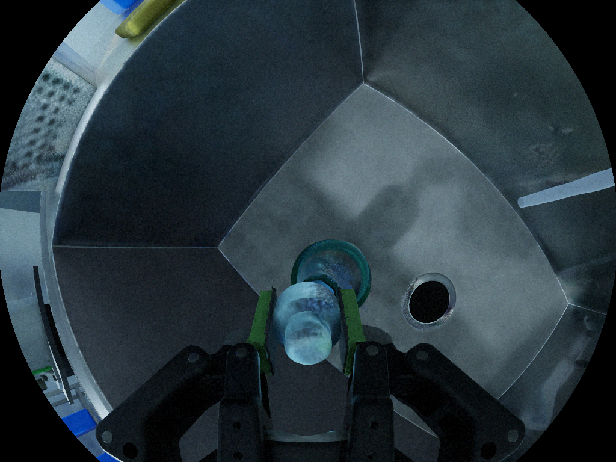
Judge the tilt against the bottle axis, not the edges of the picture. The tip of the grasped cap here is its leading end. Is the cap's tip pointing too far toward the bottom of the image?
No
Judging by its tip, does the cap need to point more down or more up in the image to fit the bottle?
down
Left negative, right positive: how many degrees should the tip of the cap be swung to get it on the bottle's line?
14°
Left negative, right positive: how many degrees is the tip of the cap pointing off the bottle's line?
-14°
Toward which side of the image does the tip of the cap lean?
Left
